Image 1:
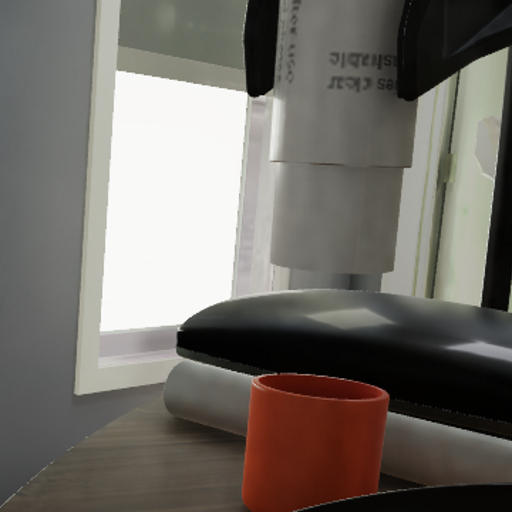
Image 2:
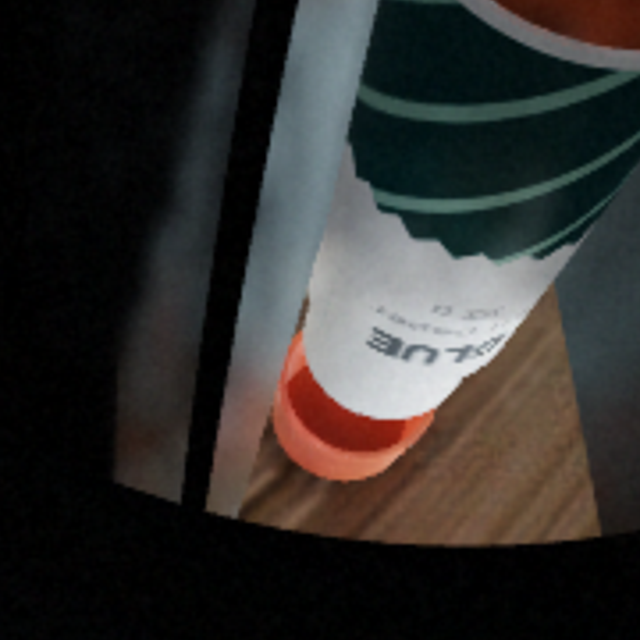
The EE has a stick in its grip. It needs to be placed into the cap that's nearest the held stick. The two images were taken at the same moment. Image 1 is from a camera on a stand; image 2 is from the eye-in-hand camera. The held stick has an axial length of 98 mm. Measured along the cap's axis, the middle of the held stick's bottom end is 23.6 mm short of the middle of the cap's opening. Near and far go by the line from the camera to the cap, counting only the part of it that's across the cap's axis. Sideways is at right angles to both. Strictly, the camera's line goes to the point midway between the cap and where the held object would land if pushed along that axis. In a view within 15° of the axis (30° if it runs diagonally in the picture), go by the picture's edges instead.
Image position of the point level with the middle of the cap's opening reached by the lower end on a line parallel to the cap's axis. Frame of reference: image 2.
[362, 384]
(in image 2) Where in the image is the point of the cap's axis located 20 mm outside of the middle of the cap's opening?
[379, 348]
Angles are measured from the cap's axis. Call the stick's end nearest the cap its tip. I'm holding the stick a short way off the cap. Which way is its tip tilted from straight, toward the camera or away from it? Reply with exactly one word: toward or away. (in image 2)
toward
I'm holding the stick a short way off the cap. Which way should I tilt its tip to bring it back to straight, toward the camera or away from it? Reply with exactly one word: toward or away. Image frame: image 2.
away
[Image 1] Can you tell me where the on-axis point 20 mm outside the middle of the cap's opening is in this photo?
[330, 284]
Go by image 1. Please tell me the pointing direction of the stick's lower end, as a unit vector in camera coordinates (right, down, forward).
[-0.04, 0.98, 0.20]
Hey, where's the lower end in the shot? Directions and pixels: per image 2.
[385, 342]
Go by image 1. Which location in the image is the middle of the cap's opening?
[320, 386]
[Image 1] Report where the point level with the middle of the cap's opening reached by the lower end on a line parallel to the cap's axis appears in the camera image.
[318, 385]
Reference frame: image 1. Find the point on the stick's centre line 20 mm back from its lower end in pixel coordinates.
[339, 159]
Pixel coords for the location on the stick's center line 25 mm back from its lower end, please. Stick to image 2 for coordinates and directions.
[423, 266]
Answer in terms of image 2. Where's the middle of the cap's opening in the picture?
[359, 383]
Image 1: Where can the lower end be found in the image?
[331, 265]
